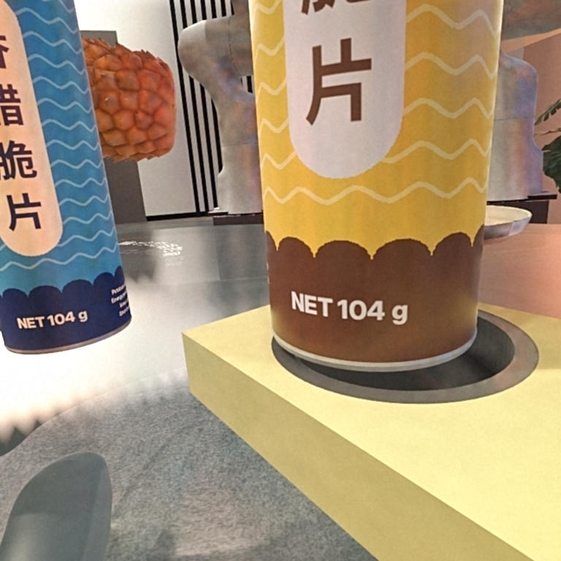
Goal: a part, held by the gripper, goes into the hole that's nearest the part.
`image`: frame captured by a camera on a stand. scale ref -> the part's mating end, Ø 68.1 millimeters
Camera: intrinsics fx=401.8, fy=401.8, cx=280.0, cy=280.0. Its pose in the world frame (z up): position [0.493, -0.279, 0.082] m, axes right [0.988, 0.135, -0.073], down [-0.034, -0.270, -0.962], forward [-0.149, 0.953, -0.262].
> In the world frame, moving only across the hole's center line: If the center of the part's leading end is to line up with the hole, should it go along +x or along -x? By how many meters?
0.0080 m +x
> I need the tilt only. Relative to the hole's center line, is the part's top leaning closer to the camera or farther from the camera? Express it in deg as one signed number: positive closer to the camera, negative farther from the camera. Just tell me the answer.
+1
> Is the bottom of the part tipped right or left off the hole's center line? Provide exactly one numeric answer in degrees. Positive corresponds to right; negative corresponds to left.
-1
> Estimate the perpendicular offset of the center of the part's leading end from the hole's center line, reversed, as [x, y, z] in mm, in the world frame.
[8.0, -4.6, 0.0]
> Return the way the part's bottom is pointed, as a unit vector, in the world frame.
[-0.02, 0.01, -1.00]
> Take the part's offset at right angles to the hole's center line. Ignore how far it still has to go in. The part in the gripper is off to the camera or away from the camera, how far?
Away from the camera, 3.8 mm.
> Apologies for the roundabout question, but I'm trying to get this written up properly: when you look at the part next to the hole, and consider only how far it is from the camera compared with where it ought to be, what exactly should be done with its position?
Move it closer to the camera
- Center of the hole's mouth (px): (393, 335)
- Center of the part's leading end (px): (368, 324)
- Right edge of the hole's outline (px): (510, 337)
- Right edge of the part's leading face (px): (474, 327)
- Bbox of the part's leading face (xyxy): [271, 293, 476, 372]
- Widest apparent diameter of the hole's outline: 225 px
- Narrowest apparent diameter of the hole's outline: 89 px
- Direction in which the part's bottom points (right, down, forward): [0.06, 0.96, 0.28]
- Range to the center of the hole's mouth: 14.1 cm
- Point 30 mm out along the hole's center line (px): (393, 247)
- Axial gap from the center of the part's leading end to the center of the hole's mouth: 0.0023 m
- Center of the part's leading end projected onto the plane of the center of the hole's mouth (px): (368, 330)
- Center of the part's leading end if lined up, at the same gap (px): (393, 328)
